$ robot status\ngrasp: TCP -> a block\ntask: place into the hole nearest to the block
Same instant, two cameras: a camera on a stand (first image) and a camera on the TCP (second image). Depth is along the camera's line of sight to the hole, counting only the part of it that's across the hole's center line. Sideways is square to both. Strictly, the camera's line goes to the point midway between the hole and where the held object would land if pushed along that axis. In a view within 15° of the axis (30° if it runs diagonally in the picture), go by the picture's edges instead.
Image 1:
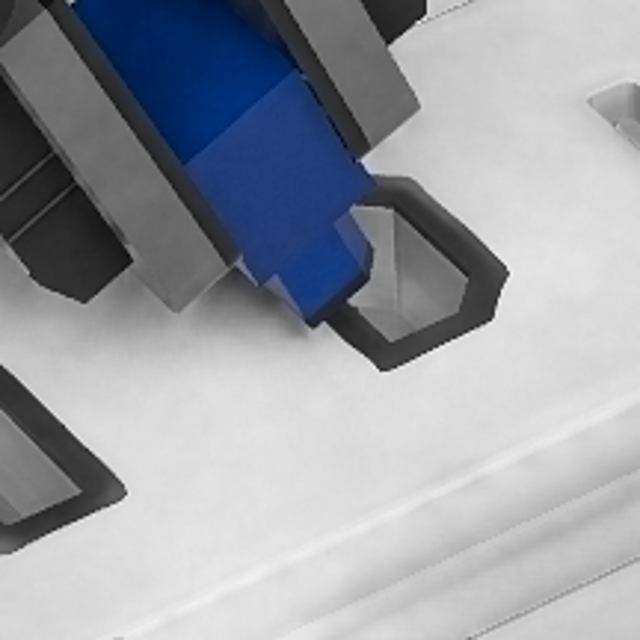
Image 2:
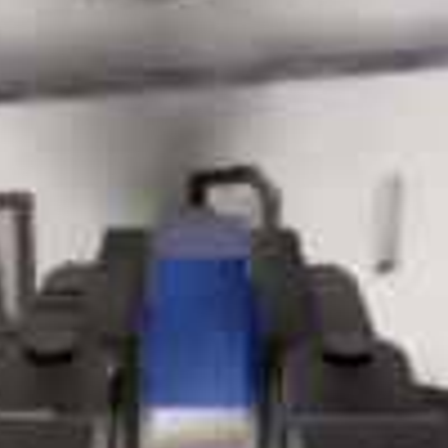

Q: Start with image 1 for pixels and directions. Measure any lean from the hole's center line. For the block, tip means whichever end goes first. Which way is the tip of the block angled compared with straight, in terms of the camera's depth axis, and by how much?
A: Away from the camera, 12°

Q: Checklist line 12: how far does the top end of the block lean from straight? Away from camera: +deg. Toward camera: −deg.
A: -12°

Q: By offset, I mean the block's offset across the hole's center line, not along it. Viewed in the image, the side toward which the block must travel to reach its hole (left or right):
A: Right

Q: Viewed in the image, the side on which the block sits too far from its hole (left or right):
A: Left

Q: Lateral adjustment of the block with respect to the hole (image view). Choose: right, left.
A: Right

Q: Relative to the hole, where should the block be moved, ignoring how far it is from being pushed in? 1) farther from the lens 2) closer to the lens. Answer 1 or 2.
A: 1

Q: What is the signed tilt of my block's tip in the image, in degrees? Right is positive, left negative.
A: 20°

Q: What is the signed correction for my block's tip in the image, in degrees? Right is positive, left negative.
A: -20°
